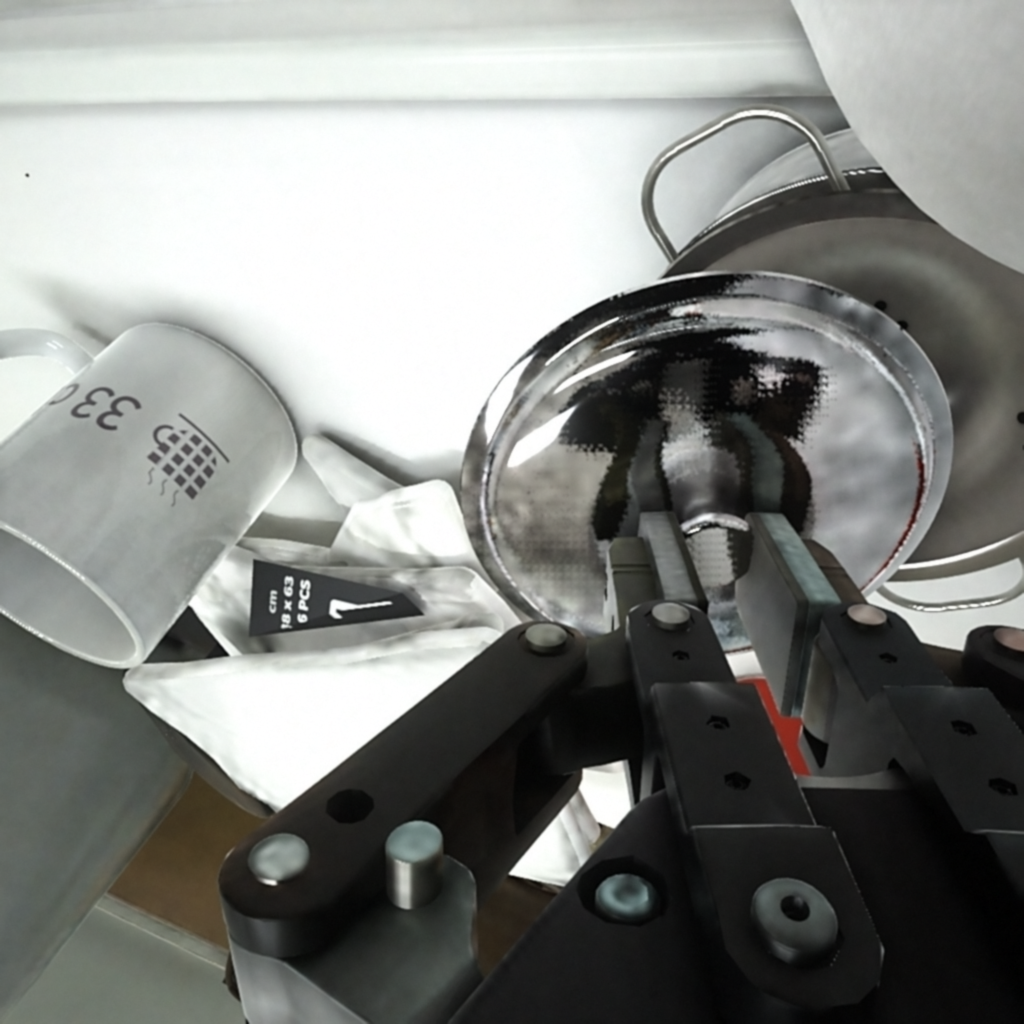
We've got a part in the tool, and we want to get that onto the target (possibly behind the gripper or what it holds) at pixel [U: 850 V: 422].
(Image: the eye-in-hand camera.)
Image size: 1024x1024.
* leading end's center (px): (698, 497)
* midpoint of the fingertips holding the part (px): (702, 558)
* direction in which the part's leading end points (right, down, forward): [0.02, -0.63, 0.78]
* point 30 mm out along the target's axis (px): (828, 525)
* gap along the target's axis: 0.0250 m
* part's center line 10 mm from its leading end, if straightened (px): (686, 532)
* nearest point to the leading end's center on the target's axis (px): (832, 506)
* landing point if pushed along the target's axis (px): (725, 419)

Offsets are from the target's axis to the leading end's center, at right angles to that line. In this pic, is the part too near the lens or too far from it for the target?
Too far

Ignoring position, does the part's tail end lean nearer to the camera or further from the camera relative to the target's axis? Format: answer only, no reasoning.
nearer

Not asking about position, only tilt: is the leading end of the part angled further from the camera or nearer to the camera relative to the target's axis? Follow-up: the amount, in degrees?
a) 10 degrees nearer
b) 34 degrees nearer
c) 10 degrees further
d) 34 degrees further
c

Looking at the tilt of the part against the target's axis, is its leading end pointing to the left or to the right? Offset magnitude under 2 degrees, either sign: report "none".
left

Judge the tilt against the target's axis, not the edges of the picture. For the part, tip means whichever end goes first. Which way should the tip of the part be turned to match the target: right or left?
Right
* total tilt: 23 degrees
